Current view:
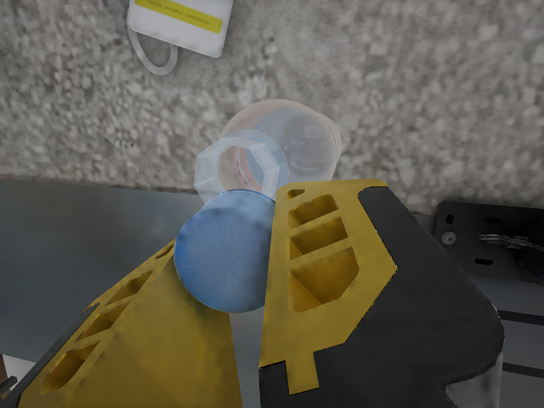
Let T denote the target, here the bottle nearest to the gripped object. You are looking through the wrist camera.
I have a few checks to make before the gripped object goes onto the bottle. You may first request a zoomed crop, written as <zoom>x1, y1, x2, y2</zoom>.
<zoom>120, 78, 450, 408</zoom>
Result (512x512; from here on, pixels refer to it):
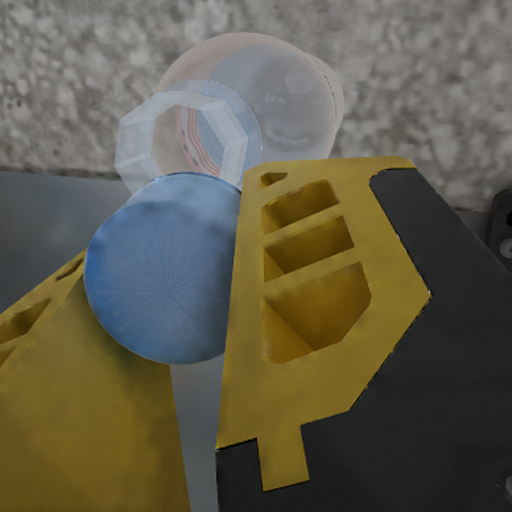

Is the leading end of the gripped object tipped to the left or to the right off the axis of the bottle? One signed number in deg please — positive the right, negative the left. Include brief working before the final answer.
Leading end at (194, 246)
10 mm back along its center line: (180, 267)
If it were straight, that would be at (177, 264)
The difference has a component of 3.8 px to the right
At about 5.1 px/mm, that's 3.8 / 5.1 = 0.7 mm
Its back end leans asin(0.7 / 10) = 4° that way, so its leading end points to the left
Answer: -4

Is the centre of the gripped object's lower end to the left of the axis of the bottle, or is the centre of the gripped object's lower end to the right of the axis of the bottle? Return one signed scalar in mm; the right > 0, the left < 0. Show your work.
Leading end at (194, 246), bottle at (171, 157)
Gap along the axis ≈ 4.1 mm
Pushed straight on, it lands at (200, 239)
Its miss has a component of 27.1 px to the right
Scale that way ≈ 4.48 px/mm
Offset = 27.1 / 4.48 = 6.0 mm
Answer: +6.0

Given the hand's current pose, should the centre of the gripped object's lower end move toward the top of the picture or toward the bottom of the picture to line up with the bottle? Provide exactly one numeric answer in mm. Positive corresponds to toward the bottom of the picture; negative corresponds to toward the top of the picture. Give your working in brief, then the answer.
Leading end at (194, 246), bottle at (171, 157)
Gap along the axis ≈ 4.1 mm
Pushed straight on, it lands at (200, 239)
Its miss has a component of 80.4 px toward the bottom of the picture
Scale that way ≈ 4.57 px/mm
Offset = 80.4 / 4.57 = 17.6 mm
Answer: -17.6

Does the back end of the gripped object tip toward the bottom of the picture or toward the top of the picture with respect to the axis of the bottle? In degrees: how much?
down, 3°

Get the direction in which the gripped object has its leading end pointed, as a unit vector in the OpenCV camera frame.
[0.16, -0.29, 0.94]
